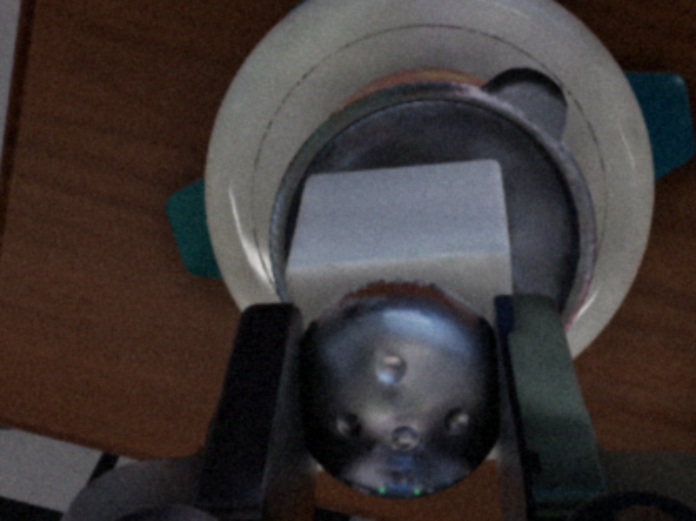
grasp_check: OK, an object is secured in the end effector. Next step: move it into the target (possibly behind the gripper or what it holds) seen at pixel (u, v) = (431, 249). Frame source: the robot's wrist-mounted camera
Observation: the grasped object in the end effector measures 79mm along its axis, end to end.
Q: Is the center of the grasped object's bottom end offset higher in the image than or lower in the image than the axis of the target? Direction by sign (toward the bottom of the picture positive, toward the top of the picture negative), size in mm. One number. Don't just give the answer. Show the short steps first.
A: Leading end at (409, 259), target at (431, 249)
Gap along the axis ≈ 10.2 mm
Pushed straight in, it lands at (410, 246)
Its miss has a component of 2.8 px toward the top of the picture
Scale that way ≈ 4.93 px/mm
Offset = 2.8 / 4.93 = 0.6 mm
=> -0.6

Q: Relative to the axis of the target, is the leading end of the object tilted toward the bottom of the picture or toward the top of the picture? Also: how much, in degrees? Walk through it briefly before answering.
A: Leading end at (409, 259)
50 mm back along its center line: (402, 339)
If it were straight, that would be at (404, 353)
The difference has a component of 13.9 px toward the top of the picture
At about 6.96 px/mm, that's 13.9 / 6.96 = 2.0 mm
Its back end leans asin(2.0 / 50) = 2° that way, so its leading end points toward the bottom of the picture
=> 2° down

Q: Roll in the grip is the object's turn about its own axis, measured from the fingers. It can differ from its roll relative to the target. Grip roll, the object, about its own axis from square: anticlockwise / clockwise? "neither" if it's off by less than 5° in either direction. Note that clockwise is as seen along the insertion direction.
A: neither

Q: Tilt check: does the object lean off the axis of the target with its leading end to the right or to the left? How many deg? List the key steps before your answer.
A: Leading end at (409, 259)
50 mm back along its center line: (402, 339)
If it were straight, that would be at (404, 353)
The difference has a component of 1.7 px to the left
At about 7.41 px/mm, that's 1.7 / 7.41 = 0.2 mm
Its back end leans asin(0.2 / 50) = 0° that way
=> 0°
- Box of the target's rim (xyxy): [286, 100, 578, 385]
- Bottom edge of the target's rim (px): (429, 385)
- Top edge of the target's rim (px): (434, 99)
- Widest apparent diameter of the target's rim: 293 px
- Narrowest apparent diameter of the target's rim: 282 px
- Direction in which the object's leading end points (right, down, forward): [0.05, -0.27, 0.96]
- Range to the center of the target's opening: 18.3 cm
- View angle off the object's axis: 12°
